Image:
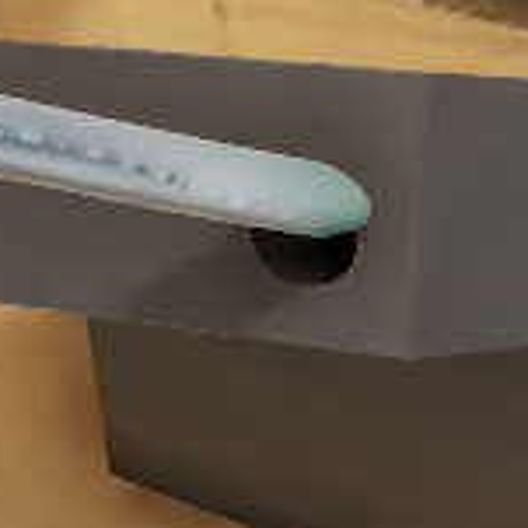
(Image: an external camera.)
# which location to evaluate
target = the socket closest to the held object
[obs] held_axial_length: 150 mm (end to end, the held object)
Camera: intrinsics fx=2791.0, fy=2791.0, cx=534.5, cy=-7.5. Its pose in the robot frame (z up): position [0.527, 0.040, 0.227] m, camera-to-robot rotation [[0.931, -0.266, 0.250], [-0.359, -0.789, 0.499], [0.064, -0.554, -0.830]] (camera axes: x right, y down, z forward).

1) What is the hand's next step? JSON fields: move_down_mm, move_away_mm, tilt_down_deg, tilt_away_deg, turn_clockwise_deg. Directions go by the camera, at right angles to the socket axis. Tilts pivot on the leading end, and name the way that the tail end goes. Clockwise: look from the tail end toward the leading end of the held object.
{"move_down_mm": 1.9, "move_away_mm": 4.1, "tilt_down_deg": 8, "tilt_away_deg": -5, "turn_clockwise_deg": 0}

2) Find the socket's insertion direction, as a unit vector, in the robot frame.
[0.65, 0.21, -0.73]

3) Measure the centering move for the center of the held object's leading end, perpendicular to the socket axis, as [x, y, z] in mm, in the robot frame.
[-3.4, 0.5, -2.9]

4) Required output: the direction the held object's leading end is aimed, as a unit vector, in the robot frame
[0.67, 0.06, -0.74]

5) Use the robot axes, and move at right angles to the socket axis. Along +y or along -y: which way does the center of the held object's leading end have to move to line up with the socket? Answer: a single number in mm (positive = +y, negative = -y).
0.5

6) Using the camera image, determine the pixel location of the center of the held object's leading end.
[343, 205]

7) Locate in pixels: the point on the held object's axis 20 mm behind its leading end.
[124, 160]

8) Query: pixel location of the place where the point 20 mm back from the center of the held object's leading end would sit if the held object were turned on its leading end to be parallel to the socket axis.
[145, 208]

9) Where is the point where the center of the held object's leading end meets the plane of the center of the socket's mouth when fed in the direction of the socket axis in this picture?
[357, 205]
